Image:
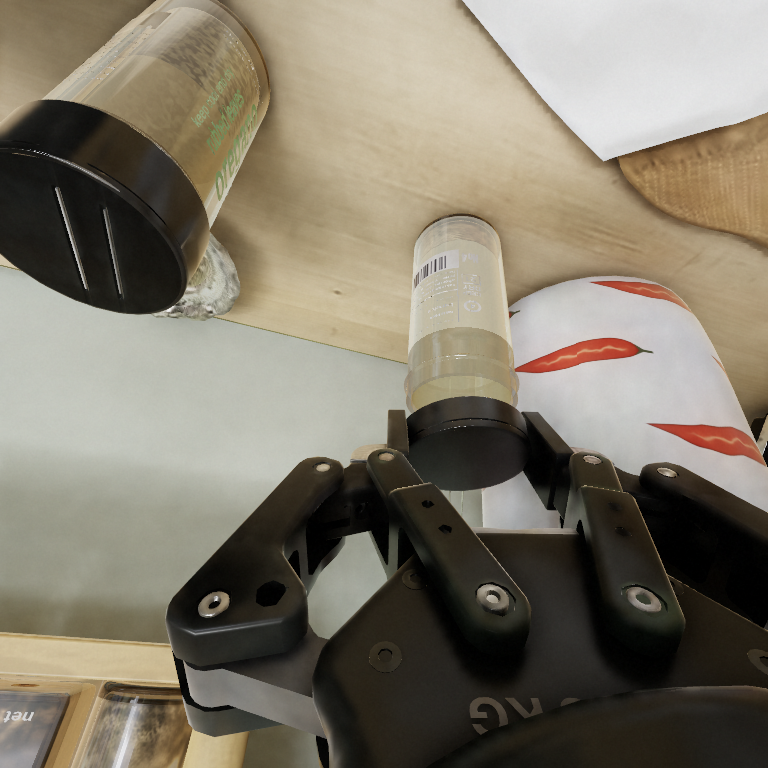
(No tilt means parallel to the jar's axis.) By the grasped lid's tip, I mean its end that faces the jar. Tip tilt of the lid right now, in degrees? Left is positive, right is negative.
+5°

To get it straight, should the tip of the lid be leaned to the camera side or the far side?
Lean it 7° to the camera side.

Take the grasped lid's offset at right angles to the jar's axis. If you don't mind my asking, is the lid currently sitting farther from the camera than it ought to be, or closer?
farther

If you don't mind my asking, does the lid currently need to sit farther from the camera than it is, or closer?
closer

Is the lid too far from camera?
Yes
